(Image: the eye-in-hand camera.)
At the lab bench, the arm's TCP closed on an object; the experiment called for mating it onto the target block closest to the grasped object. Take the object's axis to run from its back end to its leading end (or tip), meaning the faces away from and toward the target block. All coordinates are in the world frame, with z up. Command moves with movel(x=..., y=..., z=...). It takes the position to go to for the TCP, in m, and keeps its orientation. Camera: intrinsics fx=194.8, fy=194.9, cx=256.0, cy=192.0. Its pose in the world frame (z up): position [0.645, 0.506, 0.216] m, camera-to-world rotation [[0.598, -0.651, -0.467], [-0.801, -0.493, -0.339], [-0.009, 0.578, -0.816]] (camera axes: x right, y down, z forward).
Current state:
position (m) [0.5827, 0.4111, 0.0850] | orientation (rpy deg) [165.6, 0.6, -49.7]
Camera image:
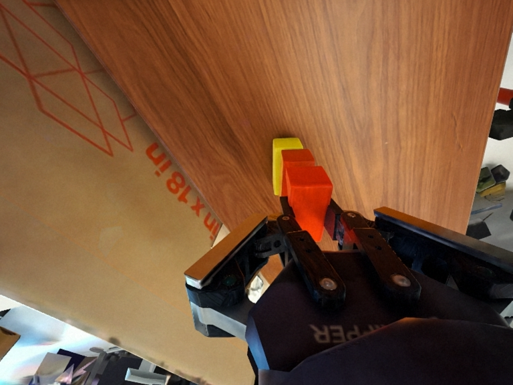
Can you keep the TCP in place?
movel(x=0.5827, y=0.4111, z=0.0850)

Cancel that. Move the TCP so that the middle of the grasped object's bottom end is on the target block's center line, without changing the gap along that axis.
movel(x=0.5790, y=0.4095, z=0.0850)
